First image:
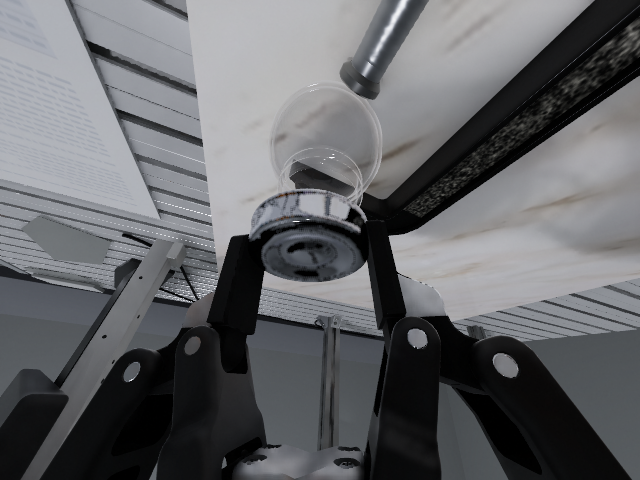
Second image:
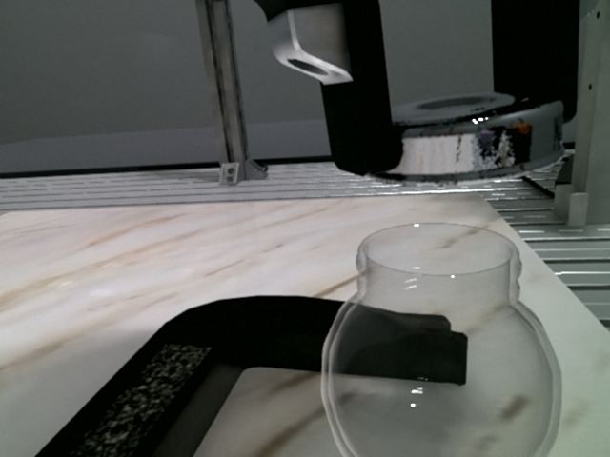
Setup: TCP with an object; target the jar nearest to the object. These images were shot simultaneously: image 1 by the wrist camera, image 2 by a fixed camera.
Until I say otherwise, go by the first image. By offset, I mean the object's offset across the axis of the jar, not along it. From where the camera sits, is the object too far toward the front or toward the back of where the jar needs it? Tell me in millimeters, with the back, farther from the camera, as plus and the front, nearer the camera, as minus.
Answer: -6.9 mm
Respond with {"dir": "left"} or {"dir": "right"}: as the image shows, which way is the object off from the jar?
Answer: {"dir": "left"}
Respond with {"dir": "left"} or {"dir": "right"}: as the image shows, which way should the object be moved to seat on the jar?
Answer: {"dir": "right"}
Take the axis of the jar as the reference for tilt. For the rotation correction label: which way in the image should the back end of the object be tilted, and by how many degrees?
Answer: Left, 4°
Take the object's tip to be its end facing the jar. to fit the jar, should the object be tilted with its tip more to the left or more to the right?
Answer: right
